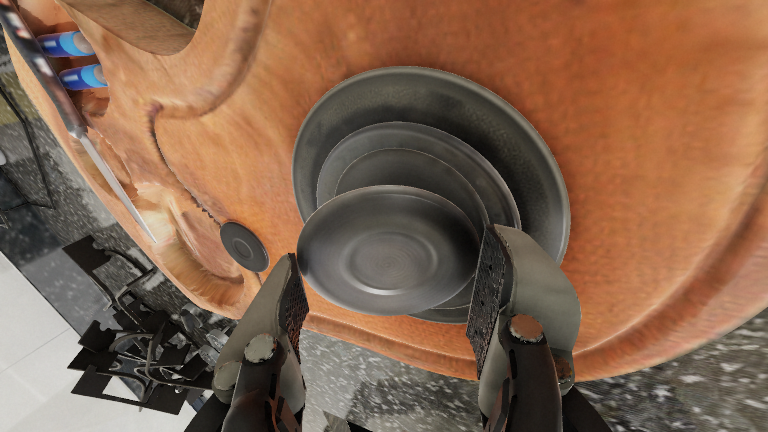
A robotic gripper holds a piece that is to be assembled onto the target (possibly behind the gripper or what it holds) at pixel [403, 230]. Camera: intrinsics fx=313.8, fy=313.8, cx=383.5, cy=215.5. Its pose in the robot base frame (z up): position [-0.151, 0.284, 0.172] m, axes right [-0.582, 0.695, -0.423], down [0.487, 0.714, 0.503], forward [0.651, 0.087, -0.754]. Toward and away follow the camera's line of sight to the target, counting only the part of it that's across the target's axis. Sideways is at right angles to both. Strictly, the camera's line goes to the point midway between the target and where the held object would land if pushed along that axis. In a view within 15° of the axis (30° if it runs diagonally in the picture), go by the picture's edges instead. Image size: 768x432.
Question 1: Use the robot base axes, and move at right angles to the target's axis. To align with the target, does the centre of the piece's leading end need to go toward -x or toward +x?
-x
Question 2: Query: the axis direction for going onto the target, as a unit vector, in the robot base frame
[0.00, 0.00, -1.00]
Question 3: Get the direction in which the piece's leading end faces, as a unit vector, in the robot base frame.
[0.20, -0.38, -0.90]
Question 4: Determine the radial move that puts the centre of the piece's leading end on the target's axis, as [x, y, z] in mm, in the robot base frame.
[-3.2, -2.7, 0.0]
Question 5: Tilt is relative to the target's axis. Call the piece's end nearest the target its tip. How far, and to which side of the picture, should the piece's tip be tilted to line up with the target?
25° to the right
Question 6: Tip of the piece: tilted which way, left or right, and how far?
25° to the left
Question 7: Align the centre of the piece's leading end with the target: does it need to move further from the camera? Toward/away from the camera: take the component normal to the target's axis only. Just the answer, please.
No
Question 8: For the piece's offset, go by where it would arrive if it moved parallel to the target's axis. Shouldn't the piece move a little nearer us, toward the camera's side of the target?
Yes
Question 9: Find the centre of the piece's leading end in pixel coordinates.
(388, 259)
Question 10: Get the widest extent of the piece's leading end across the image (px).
181
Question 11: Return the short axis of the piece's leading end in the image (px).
127
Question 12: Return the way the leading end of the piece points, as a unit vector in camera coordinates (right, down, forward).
[0.00, -0.63, 0.78]
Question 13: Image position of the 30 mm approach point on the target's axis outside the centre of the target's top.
(373, 272)
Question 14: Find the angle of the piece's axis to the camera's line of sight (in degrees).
47
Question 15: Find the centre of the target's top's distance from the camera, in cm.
14.3 cm
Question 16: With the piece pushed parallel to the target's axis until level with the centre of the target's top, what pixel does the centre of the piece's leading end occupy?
(402, 237)
